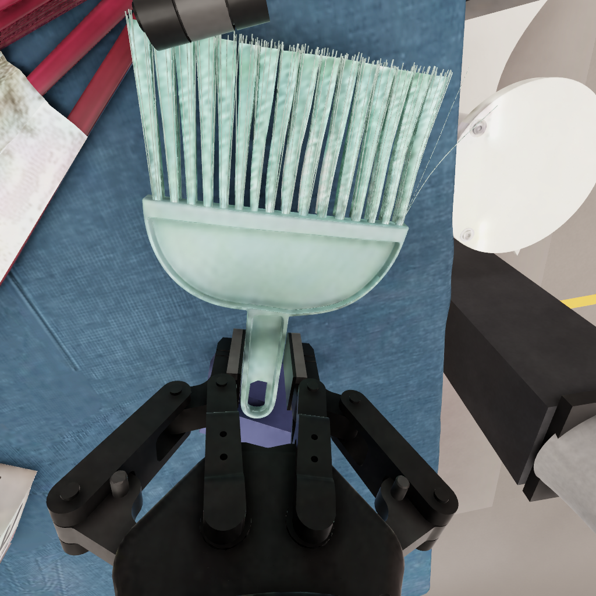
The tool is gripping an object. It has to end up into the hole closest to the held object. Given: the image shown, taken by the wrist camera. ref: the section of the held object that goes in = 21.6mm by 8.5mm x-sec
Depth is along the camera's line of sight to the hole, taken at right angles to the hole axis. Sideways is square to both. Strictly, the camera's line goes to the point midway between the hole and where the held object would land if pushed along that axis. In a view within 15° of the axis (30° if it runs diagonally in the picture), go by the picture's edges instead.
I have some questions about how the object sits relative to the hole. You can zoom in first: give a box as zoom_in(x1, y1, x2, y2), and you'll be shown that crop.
zoom_in(210, 330, 380, 500)
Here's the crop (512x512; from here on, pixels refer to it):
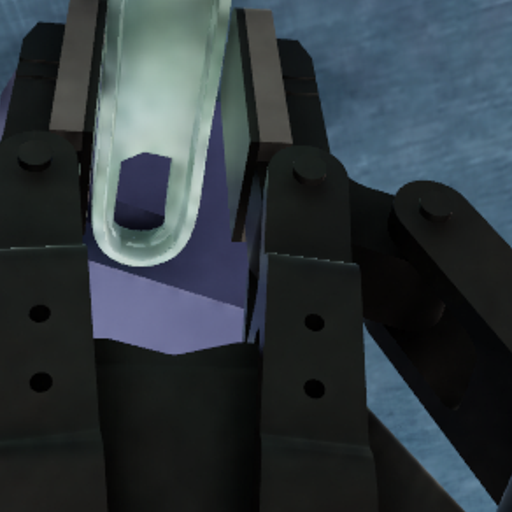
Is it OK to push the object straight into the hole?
Not yet. Tilt the object's back end 21° to the right and 10° further from the camera, pivoting on its leading end. Twist it 2° anticlockwise, as seen from its back end. Move the object 6.2 mm to the left and 8.6 mm further from the camera. Then guide it straight in.
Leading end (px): (138, 253)
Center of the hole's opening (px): (127, 219)
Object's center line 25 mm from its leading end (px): (148, 164)
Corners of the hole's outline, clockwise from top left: (82, 188), (171, 218), (172, 250), (81, 220)
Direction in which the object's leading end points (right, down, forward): [-0.13, 0.87, 0.48]
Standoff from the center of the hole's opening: 2.0 mm
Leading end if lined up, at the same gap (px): (132, 213)
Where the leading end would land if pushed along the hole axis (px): (134, 259)
